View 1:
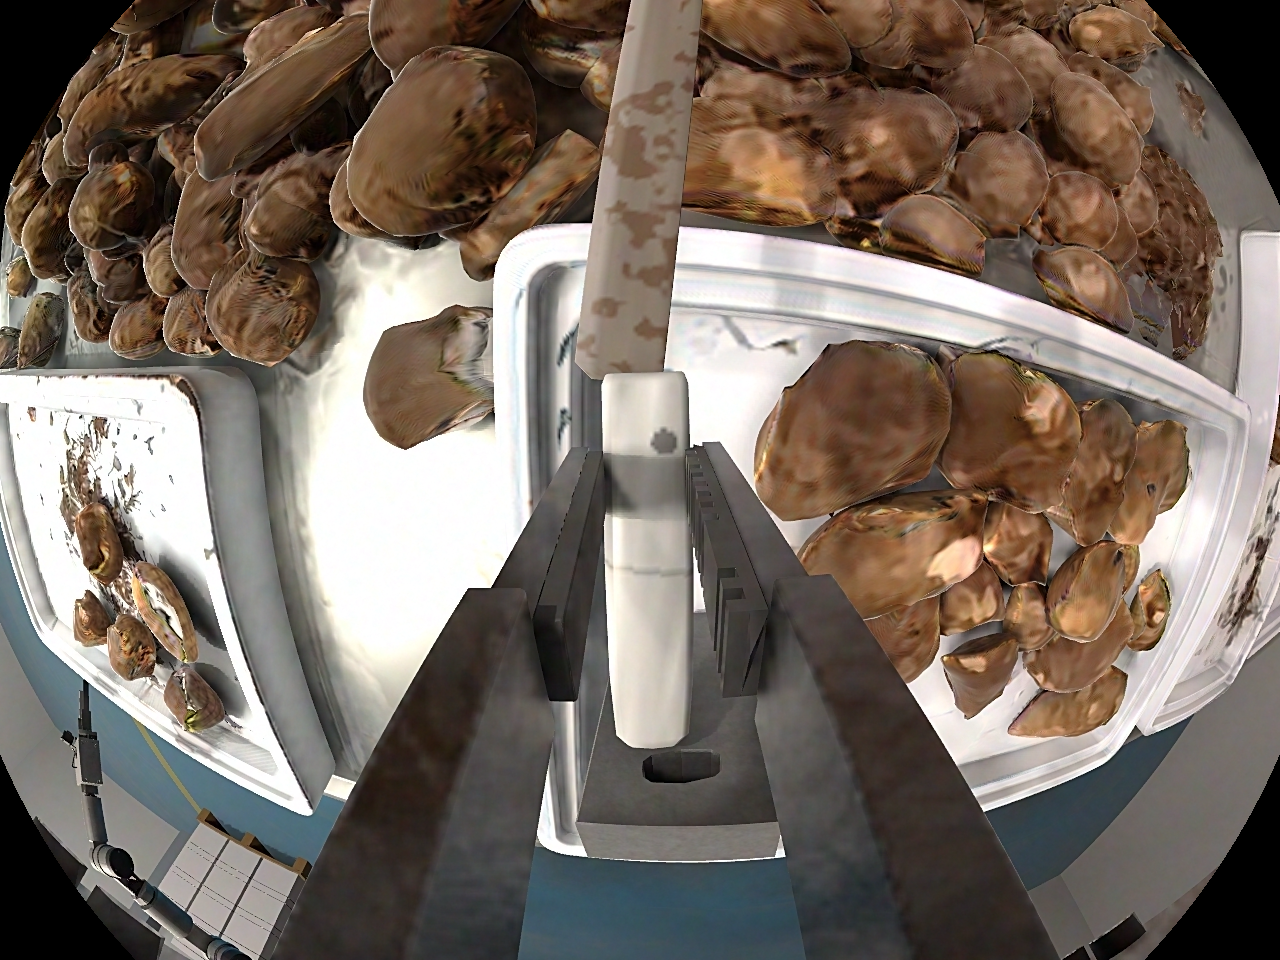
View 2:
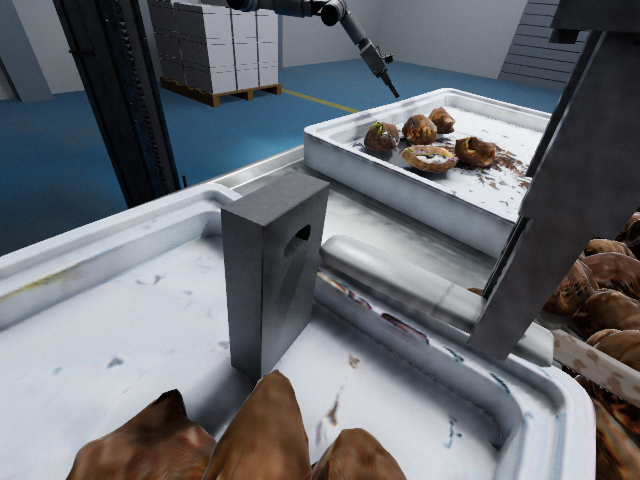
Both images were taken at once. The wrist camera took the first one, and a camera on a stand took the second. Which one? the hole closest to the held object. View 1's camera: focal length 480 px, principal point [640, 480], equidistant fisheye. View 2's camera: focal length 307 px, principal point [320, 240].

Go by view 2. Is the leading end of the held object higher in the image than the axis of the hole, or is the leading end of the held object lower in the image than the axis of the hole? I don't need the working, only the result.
higher
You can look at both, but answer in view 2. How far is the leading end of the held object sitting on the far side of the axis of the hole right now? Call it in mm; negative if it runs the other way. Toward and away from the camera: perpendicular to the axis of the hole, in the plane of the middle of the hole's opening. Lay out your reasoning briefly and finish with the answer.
View 2: leading end at [325, 243], hole at [297, 242]
View 1: leading end at [652, 743], hole at [682, 765]
Let g be the gap along the axis, d the offset away from view 2's camera, and s the offset downward in view 2
s ≈ -4.6 mm
In view 2 it looks 12.2 mm out along the axis: 0.91 g + 0.41 d + 0.01 s = 12.2
In view 1 it looks -7.8 mm across the axis (right is positive): -0.75 d + 0.66 s = -7.8
Solving: g = 10.6 mm, d = 6.4 mm
=> +6.4
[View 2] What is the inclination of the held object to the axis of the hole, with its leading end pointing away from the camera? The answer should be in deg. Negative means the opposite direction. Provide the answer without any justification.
+2
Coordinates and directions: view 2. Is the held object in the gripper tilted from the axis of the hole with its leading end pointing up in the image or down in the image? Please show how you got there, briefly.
Leading end at [325, 243]
50 mm back along its center line: [425, 291]
If it were straight, that would be at [427, 285]
The difference has a component of 6.3 px down in the image
At about 2.37 px/mm, that's 6.3 / 2.37 = 2.7 mm
Its tail end leans asin(2.7 / 50) = 3° that way, so its leading end points up in the image
=> up
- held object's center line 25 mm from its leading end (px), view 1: [652, 677]
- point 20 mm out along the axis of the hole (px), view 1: [679, 721]
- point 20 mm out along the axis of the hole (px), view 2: [335, 258]
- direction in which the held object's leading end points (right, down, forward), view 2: [-0.83, -0.40, 0.39]
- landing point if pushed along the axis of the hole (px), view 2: [306, 235]
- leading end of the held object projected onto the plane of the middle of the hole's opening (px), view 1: [655, 765]
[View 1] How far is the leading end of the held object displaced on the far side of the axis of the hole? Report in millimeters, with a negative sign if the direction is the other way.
+1.1
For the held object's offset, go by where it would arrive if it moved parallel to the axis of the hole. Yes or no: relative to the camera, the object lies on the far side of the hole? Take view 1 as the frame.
Yes
